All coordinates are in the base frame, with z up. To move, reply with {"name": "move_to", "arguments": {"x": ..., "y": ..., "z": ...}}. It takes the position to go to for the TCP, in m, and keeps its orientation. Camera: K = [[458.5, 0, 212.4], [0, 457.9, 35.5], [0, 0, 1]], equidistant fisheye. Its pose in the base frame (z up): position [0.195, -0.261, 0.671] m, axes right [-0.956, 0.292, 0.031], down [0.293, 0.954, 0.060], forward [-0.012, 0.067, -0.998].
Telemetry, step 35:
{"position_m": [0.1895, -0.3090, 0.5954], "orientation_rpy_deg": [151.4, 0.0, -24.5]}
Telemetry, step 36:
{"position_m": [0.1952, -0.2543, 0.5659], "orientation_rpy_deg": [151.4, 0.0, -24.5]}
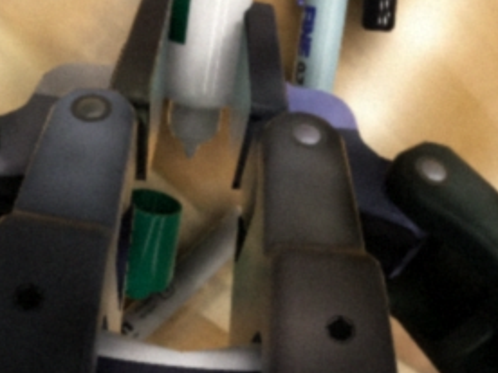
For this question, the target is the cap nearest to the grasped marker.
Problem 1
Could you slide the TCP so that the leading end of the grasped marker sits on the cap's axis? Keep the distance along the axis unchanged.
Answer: {"name": "move_to", "arguments": {"x": 0.2002, "y": -0.2573, "z": 0.5625}}
